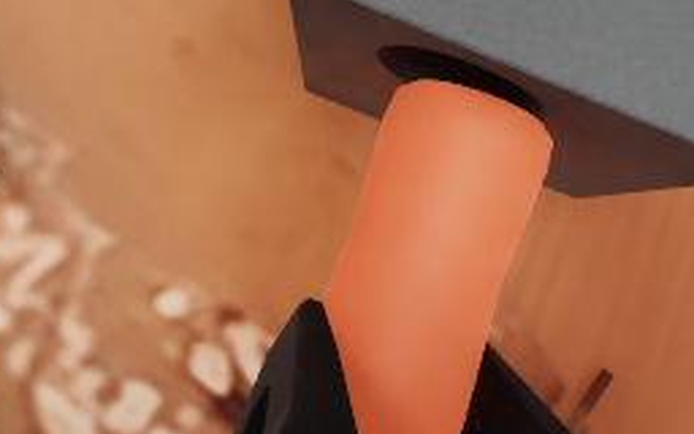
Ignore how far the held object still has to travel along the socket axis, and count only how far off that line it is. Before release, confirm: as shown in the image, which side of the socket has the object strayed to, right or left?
Right

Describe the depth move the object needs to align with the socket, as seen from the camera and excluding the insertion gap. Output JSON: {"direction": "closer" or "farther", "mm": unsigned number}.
{"direction": "closer", "mm": 6.5}

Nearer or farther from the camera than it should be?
farther
